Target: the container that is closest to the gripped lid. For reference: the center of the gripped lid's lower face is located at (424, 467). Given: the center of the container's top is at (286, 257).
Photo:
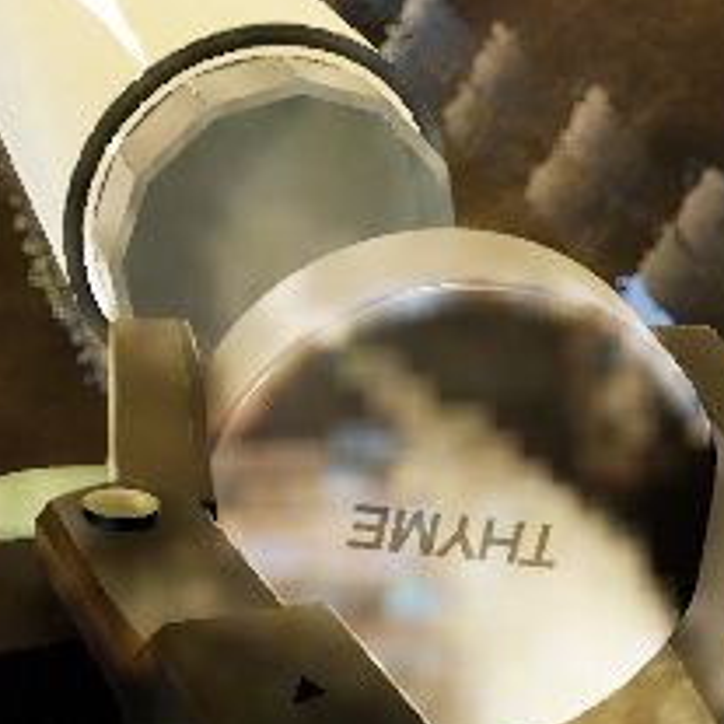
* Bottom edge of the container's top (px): (277, 418)
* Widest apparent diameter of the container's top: 365 px
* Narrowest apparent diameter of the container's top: 315 px
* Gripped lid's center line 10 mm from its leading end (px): (448, 520)
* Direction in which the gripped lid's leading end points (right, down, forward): [-0.03, -0.43, 0.90]
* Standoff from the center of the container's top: 38.4 mm
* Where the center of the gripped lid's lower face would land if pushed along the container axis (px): (296, 290)
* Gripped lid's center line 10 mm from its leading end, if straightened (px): (467, 526)
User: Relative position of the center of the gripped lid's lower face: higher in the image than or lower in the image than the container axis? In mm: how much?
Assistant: 3.8 mm lower
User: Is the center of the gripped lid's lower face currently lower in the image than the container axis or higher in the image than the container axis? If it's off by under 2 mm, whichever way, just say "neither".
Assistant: Lower
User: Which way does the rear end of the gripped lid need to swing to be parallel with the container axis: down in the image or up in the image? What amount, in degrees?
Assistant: 4 degrees down
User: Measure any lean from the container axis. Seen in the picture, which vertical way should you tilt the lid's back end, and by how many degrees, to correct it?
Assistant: Down, 4°
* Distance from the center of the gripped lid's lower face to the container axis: 4.1 mm
